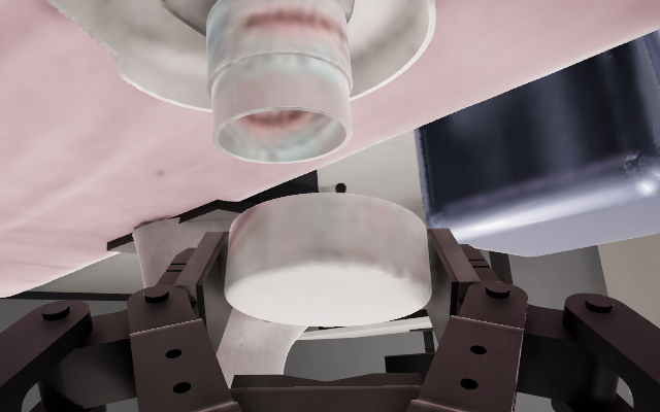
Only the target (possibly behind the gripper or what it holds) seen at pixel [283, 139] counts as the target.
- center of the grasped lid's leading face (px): [328, 237]
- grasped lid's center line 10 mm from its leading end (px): [328, 270]
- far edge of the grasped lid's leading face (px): [326, 270]
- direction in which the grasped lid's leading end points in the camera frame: [0.00, -0.89, 0.45]
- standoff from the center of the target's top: 36.7 mm
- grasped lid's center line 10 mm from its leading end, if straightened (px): [330, 272]
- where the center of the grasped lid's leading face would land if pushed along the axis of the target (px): [319, 120]
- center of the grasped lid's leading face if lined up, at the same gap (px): [289, 249]
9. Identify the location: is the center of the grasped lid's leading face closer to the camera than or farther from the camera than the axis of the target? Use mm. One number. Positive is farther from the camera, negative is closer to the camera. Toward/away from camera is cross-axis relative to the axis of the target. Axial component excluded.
-13.0
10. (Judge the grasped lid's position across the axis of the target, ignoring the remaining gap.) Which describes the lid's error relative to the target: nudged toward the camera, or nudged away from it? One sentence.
It's nudged toward the camera.
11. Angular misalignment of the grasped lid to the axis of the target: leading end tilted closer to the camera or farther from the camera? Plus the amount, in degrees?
11 degrees farther
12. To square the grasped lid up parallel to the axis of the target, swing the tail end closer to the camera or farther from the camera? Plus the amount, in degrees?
11 degrees farther
